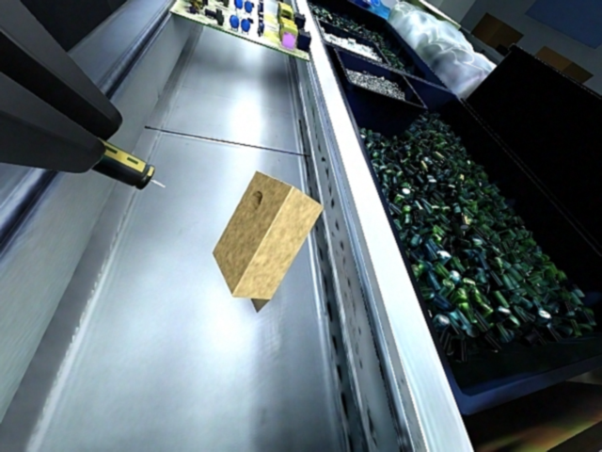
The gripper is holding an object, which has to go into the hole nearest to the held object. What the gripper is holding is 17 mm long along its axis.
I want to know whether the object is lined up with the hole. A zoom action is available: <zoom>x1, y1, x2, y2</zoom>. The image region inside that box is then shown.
<zoom>40, 50, 330, 340</zoom>
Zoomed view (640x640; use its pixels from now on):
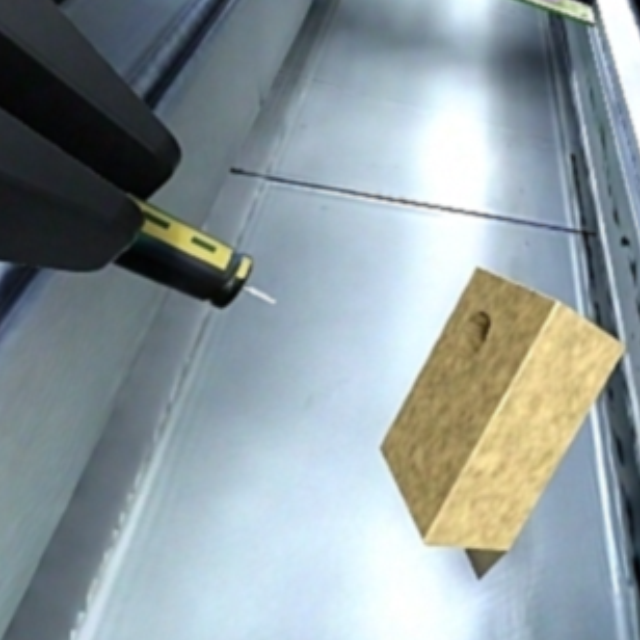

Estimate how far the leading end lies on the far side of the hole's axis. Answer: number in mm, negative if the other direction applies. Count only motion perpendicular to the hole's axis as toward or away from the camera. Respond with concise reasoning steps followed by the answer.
Leading end at (272, 299), hole at (473, 335)
Gap along the axis ≈ 29.9 mm
Pushed straight in, it lands at (449, 370)
Its miss has a component of 7.0 px farther from the camera
Scale that way ≈ 2.48 px/mm
Offset = 7.0 / 2.48 = 2.8 mm
So: 2.8

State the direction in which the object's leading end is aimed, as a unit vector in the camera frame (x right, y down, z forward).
[0.57, 0.36, 0.74]

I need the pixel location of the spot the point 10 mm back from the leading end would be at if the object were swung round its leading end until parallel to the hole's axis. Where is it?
(182, 264)
